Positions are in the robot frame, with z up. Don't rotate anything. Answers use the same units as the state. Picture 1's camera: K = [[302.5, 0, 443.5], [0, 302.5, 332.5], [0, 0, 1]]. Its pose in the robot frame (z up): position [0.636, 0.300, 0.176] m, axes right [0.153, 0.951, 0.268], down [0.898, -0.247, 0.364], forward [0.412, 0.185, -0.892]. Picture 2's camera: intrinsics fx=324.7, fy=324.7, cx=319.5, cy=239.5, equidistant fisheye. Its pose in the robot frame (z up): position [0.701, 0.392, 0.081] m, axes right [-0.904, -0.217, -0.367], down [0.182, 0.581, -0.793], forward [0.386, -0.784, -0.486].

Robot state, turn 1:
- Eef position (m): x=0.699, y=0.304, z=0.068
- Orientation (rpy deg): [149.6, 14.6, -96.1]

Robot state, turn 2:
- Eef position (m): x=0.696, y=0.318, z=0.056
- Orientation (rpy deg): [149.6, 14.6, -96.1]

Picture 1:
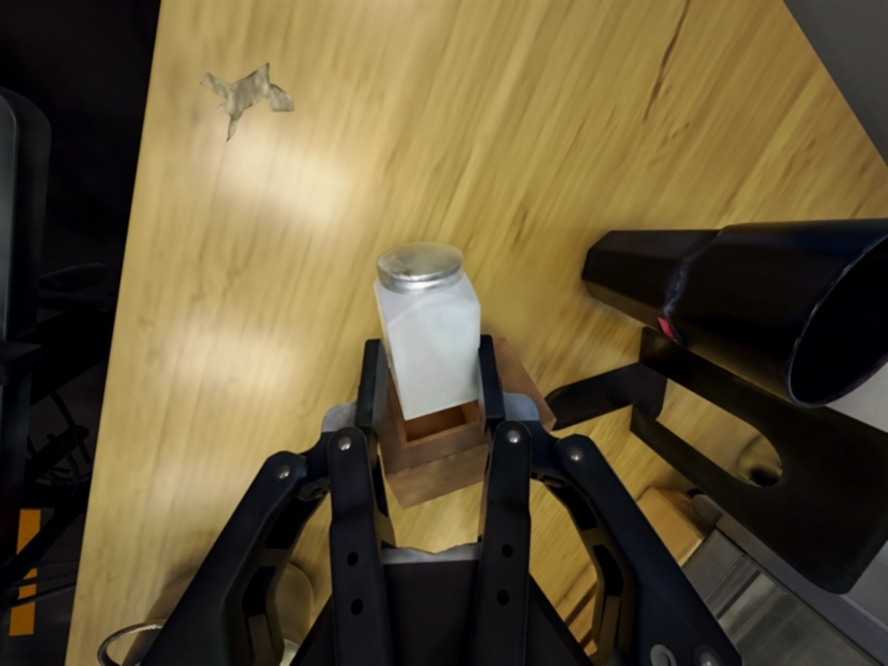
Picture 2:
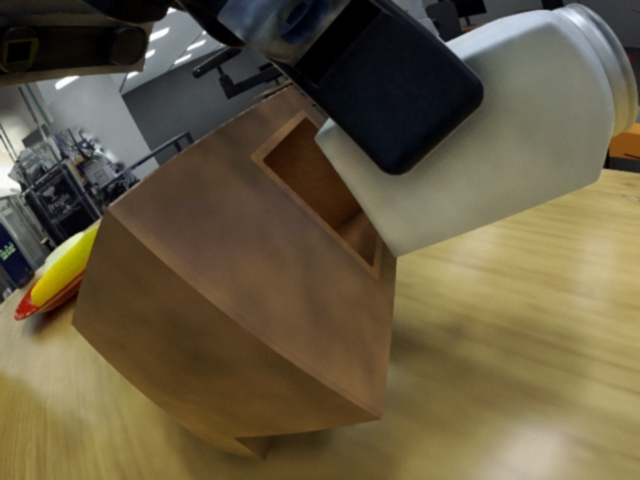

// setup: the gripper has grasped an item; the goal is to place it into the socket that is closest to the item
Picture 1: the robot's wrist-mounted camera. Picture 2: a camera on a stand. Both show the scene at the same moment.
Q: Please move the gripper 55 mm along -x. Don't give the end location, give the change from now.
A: x=-0.055, y=0.000, z=0.000

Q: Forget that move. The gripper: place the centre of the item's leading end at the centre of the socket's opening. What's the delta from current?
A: x=0.009, y=-0.001, z=-0.001
